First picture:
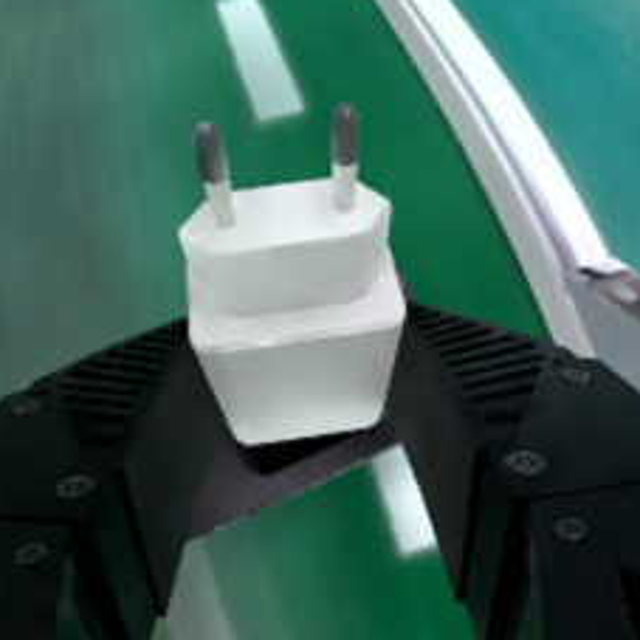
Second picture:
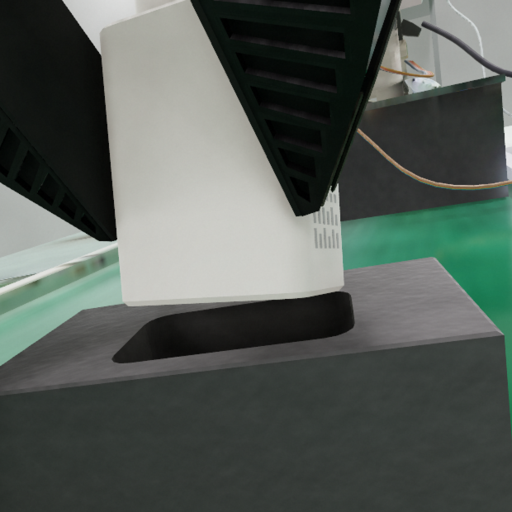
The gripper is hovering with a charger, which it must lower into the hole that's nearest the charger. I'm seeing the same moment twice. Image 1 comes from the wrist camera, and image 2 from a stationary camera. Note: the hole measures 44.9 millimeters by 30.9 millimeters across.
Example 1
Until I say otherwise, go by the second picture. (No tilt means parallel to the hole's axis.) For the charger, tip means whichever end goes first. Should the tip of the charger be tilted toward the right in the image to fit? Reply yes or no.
yes

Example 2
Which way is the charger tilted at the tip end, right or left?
Left

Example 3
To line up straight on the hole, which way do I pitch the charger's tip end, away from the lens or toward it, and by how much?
Away from the lens, 11°

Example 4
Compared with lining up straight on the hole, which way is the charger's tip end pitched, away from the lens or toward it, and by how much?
Toward the lens, 11°

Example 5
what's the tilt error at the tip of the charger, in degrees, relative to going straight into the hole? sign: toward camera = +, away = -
+11°
